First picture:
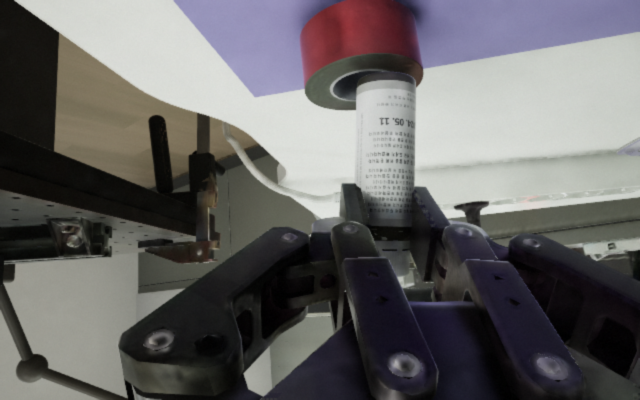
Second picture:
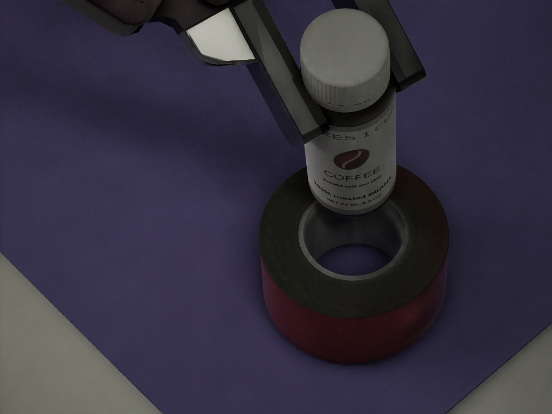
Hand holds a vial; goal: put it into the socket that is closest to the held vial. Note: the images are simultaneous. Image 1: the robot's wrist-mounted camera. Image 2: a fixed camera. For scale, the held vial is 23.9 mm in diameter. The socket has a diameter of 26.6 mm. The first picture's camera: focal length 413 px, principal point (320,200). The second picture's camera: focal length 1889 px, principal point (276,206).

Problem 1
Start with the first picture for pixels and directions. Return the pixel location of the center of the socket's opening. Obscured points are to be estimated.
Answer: (363,86)

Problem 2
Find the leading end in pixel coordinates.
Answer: (386,80)

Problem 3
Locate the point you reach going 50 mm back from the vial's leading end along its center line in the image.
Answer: (383,203)

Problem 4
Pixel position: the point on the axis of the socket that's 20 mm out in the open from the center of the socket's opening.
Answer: (368,129)

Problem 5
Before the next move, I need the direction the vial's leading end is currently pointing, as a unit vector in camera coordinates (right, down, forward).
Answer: [0.03, -1.00, 0.04]

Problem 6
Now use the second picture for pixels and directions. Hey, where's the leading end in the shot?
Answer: (352,179)

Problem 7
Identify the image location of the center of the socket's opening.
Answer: (353,232)

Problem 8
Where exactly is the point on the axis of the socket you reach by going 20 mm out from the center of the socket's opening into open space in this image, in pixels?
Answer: (352,190)

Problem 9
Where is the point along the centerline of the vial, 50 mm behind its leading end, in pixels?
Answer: (347,99)

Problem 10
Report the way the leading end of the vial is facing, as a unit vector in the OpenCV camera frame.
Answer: [0.06, 0.39, 0.92]

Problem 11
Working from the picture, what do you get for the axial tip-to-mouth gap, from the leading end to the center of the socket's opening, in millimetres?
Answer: 4.2 mm

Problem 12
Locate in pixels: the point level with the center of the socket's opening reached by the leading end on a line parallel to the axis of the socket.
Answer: (352,188)

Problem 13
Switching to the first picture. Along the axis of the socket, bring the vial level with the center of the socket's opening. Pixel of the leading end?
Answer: (385,70)

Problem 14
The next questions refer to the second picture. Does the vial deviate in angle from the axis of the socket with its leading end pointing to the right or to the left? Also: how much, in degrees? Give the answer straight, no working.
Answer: Right, 1°

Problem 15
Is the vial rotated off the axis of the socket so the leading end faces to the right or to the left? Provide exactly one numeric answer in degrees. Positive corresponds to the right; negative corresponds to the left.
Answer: 1

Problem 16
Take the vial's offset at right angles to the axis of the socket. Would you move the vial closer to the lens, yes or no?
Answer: Yes

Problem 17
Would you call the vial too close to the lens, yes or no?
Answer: No

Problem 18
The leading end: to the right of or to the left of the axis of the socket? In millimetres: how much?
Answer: Left, 0.1 mm

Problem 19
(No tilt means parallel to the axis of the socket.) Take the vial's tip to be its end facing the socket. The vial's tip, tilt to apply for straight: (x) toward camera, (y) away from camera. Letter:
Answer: x
